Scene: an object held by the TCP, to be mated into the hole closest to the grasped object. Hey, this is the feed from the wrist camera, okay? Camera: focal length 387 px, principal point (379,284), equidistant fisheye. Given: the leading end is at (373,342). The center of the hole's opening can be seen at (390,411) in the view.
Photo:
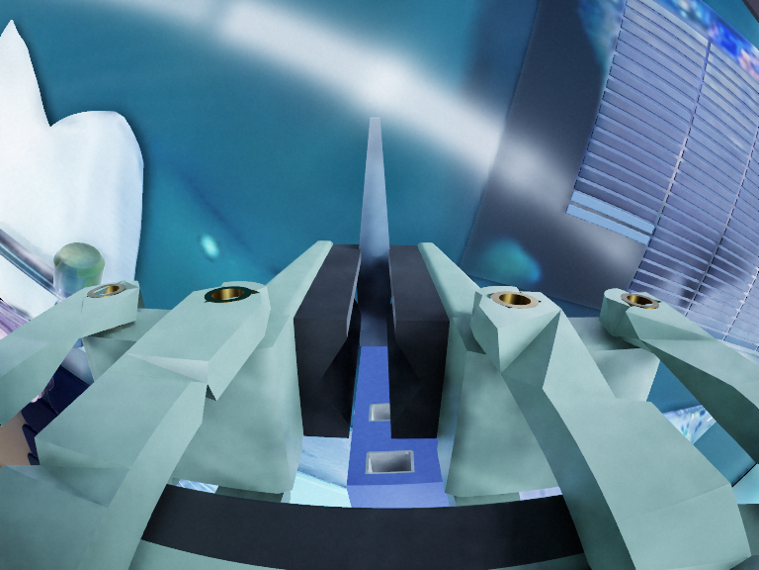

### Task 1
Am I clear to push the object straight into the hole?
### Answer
No. Swing the object's rear end 5.0° to the left and 3.0° away from the viewer, pivoting on its leading end. Turn it 2.2° clockwise, as seen from its rear end. Shift the object 2.9 mm to the right. Then push it straight in.
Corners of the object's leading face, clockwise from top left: (360,338), (387,338), (388,346), (359,346)
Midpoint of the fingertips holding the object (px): (374,286)
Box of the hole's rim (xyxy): [371, 403, 408, 420]
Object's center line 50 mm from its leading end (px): (374,166)
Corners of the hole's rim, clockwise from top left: (372,404), (408,403), (408,418), (371,420)
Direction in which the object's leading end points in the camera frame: [-0.01, 0.88, 0.47]
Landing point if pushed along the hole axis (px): (381,411)
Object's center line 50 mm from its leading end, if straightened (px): (356,165)
